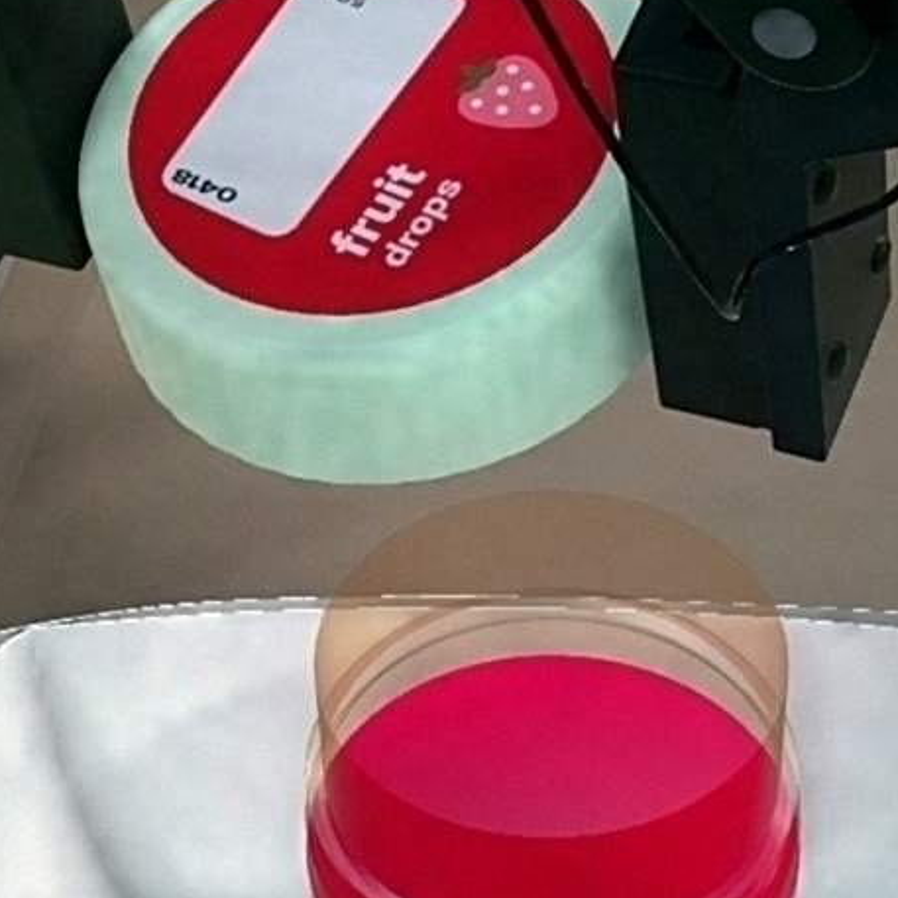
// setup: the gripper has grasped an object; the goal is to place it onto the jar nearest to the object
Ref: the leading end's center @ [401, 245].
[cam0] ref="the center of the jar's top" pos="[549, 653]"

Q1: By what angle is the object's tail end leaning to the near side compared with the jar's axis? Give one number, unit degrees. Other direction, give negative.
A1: 11
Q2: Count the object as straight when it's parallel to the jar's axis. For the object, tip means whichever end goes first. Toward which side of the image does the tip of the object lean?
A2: Right
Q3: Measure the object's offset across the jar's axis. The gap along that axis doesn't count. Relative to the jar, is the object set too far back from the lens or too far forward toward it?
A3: Too far back from the lens, 15.2 mm.
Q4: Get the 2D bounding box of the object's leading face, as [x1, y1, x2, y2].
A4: [116, 26, 695, 486]
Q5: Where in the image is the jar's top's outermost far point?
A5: [542, 486]
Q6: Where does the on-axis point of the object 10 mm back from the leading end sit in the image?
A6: [384, 176]
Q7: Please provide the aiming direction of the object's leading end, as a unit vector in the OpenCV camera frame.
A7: [0.20, 0.53, 0.82]
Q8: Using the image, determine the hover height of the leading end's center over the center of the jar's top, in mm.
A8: 40.6
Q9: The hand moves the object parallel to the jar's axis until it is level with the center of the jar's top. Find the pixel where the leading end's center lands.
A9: [415, 548]
